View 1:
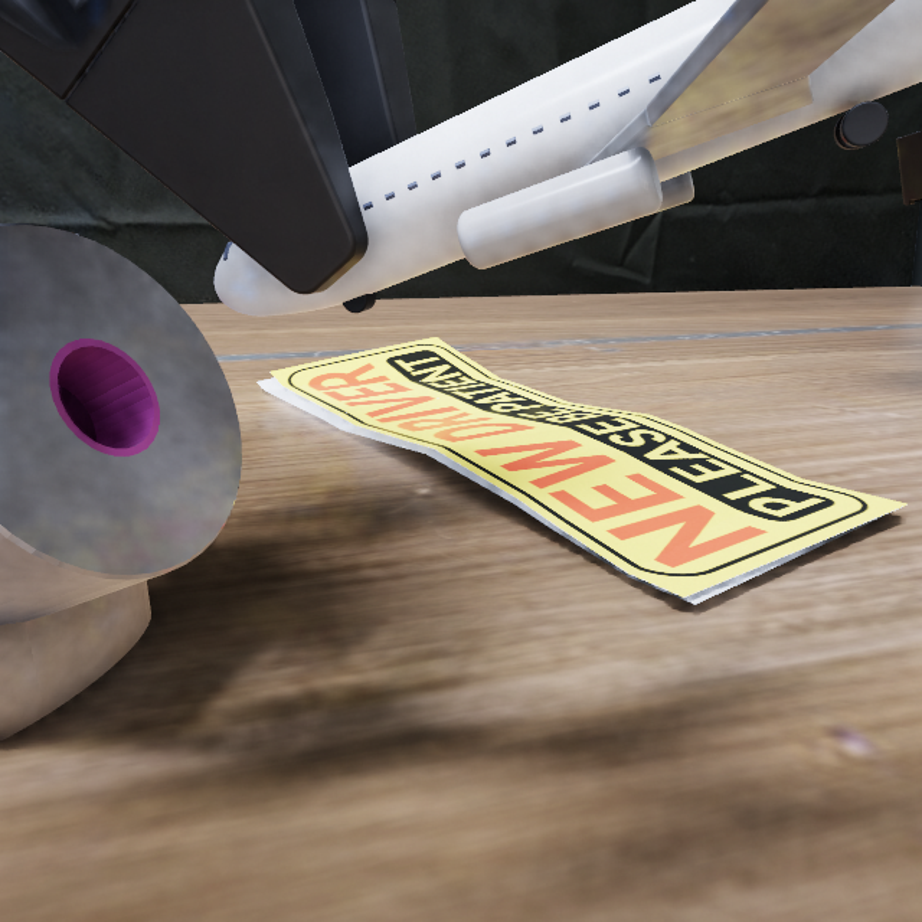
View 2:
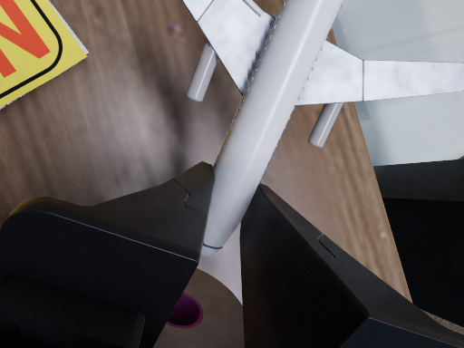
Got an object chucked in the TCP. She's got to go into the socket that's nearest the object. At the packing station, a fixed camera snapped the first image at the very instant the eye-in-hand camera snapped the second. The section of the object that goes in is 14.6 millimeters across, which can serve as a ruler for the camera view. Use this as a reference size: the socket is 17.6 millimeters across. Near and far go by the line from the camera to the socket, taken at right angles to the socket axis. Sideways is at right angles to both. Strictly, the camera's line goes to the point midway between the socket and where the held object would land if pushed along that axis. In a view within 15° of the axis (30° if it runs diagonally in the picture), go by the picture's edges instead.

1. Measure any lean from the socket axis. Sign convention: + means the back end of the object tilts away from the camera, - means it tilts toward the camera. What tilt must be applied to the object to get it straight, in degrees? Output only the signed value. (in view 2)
-6
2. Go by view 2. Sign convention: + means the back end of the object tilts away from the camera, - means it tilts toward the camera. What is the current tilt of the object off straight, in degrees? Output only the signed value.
+6
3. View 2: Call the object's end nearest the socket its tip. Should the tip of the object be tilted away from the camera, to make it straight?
Yes
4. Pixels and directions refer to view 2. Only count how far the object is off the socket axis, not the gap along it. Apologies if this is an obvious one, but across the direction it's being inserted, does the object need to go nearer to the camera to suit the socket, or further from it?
further
